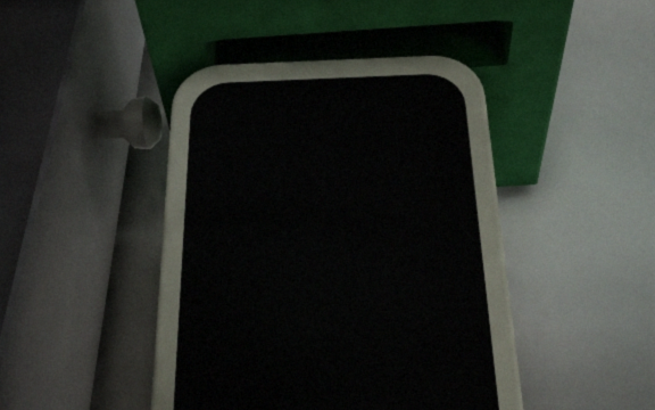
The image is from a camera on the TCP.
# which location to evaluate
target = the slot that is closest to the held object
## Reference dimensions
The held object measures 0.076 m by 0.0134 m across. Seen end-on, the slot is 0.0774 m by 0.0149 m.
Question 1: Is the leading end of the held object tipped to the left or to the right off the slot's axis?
right
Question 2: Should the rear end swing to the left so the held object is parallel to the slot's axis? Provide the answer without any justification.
no
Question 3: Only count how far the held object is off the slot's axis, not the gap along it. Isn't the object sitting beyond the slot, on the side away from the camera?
Yes
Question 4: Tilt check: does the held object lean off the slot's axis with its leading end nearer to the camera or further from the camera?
nearer
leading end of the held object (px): (326, 73)
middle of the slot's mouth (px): (358, 53)
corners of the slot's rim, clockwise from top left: (204, 40), (513, 19), (507, 64), (213, 84)
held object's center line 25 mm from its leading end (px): (328, 160)
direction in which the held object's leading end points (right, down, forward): [0.00, -0.90, 0.45]
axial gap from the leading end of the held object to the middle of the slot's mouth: 5.5 mm
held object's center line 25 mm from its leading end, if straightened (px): (329, 144)
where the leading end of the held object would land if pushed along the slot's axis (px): (325, 59)
